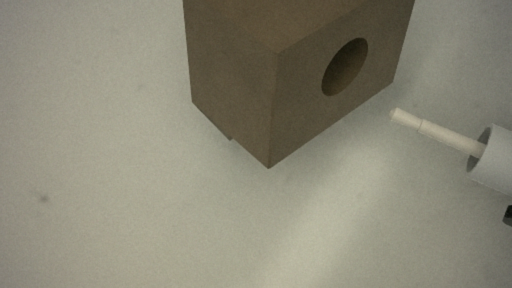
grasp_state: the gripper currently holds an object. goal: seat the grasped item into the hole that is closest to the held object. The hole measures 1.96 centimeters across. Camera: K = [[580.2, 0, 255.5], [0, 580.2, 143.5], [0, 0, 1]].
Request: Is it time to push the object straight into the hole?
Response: Not yet. Tilt the object's back end 11.8° toward the bottom of the picture and 22.6° nearer to the camera, pivoting on its leading end. Move the object 2.9 mm toward the top of the picture and 4.0 mm further from the camera. Then guide it straight in.
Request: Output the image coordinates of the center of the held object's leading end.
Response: (390, 112)
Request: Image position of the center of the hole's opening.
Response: (345, 67)
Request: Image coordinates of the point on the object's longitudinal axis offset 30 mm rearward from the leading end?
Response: (497, 158)
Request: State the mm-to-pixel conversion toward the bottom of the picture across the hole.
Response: 3.5
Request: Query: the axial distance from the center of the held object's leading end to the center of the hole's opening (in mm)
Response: 20.6 mm
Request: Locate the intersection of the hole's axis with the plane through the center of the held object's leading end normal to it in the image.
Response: (400, 106)
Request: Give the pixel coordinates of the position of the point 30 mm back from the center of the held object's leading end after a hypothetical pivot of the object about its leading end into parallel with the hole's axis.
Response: (485, 179)
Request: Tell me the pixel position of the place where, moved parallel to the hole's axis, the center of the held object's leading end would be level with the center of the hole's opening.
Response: (334, 72)
